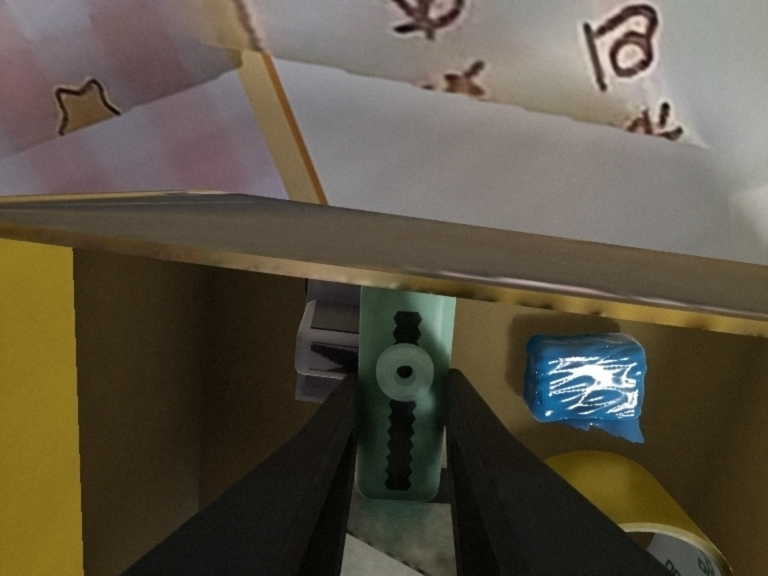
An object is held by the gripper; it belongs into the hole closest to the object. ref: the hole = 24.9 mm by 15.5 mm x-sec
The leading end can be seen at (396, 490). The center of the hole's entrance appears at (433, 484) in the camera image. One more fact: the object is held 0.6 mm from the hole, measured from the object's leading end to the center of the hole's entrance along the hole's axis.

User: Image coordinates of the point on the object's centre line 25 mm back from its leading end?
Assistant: (400, 411)

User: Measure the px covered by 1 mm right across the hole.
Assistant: 3.3

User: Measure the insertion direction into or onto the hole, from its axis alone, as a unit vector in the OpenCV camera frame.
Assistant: [-0.04, 0.97, 0.24]

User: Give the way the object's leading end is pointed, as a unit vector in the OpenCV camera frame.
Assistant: [-0.05, 0.98, 0.19]

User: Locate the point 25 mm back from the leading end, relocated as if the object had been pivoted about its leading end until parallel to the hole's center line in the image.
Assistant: (400, 414)

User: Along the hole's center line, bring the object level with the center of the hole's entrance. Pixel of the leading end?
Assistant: (396, 492)

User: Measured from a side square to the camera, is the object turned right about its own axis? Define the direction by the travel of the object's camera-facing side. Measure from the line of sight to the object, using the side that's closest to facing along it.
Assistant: Yes

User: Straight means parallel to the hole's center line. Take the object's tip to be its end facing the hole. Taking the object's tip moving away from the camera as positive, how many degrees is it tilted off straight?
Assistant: -4°

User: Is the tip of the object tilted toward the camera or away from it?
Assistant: toward

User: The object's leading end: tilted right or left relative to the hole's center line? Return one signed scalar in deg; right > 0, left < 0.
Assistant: 0

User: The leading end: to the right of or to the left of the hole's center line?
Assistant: Left

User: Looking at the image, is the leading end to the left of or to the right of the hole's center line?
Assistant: Left

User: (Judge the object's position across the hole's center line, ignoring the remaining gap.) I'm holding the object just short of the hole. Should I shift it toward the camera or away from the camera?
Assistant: I should shift it away from the camera.

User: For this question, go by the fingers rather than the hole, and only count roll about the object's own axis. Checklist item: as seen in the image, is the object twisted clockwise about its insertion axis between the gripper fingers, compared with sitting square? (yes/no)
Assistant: No

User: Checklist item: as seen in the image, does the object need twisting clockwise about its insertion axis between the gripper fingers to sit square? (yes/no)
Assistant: Yes

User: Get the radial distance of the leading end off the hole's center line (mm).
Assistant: 12.2 mm
